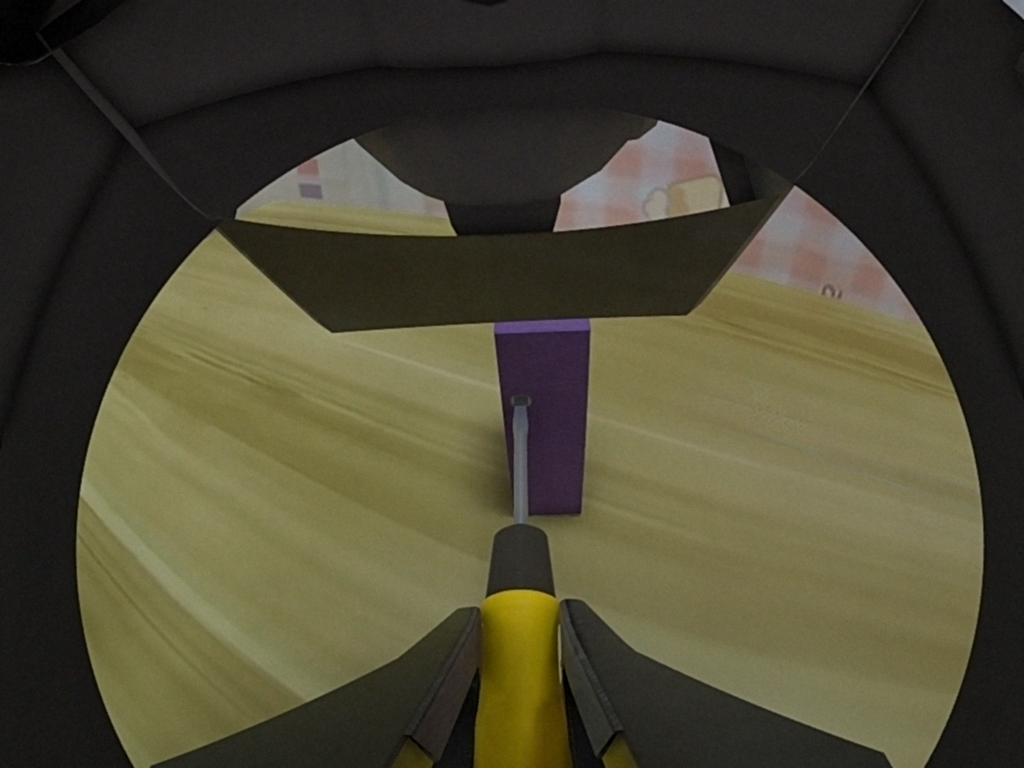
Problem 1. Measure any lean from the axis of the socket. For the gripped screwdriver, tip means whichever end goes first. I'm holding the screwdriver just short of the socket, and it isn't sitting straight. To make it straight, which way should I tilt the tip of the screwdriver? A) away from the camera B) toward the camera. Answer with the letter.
B
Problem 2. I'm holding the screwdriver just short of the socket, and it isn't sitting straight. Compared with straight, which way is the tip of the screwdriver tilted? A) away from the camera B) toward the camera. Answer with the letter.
A
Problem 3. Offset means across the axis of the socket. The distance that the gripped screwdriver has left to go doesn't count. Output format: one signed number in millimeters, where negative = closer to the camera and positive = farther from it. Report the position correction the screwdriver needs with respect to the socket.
4
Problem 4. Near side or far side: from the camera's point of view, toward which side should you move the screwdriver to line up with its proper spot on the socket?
Far side
